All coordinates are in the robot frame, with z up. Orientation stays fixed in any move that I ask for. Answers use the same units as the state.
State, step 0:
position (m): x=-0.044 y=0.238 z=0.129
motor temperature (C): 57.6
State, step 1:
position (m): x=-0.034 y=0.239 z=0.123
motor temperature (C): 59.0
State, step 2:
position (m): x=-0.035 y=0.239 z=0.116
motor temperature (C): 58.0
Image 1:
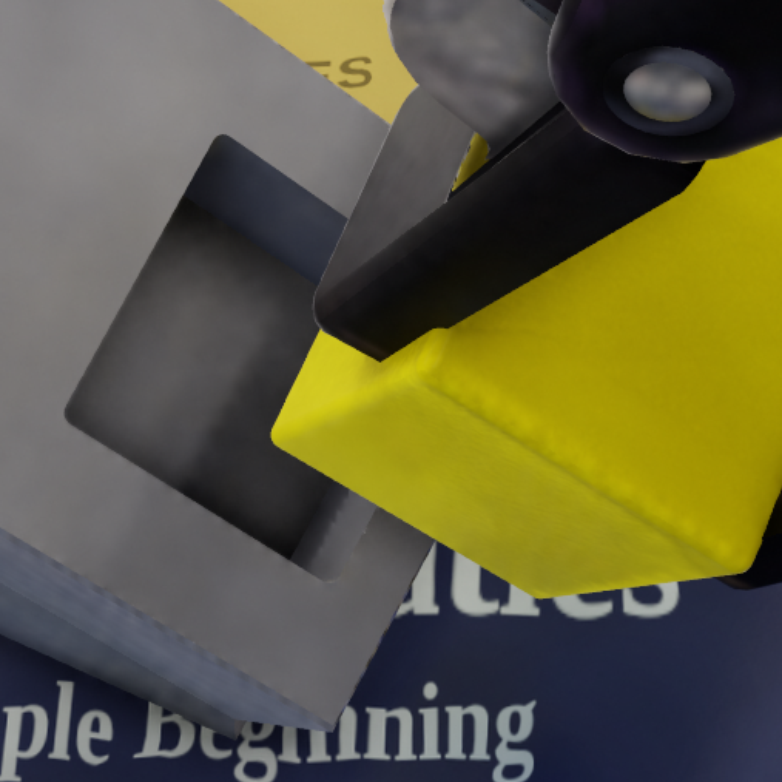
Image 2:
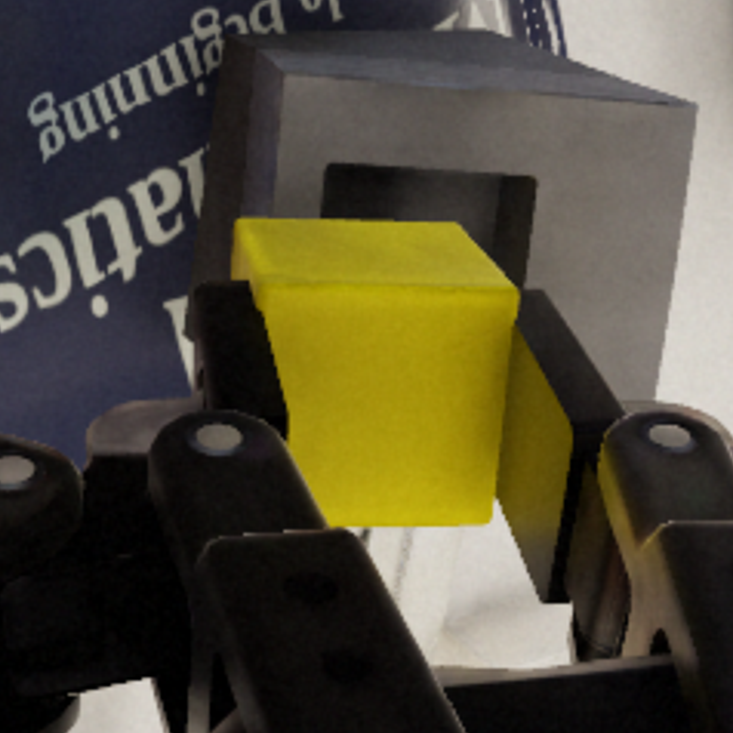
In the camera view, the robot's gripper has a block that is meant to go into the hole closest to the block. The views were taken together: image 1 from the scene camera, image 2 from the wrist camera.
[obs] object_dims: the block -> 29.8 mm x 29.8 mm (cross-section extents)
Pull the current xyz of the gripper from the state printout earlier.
x=-0.035 y=0.239 z=0.116

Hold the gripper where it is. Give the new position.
x=-0.035 y=0.239 z=0.116
